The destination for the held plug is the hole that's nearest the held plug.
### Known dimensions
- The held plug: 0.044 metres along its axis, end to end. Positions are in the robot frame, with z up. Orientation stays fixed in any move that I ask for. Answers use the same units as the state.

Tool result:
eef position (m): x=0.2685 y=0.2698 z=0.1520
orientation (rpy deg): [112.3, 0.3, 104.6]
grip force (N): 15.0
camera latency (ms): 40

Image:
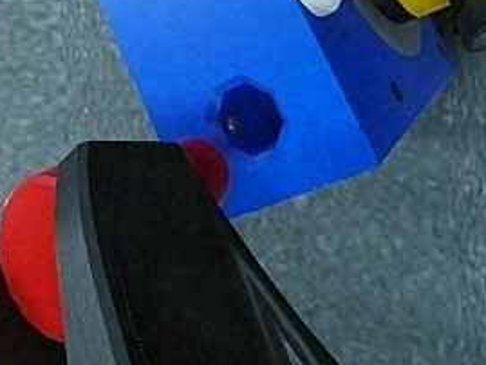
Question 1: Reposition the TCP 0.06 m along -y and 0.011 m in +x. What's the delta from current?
x=0.0110 y=-0.0600 z=0.0000
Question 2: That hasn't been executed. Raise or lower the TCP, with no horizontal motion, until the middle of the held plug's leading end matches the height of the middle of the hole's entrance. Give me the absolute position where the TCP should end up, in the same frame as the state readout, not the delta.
x=0.2685 y=0.2698 z=0.1343
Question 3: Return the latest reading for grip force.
15.0 N
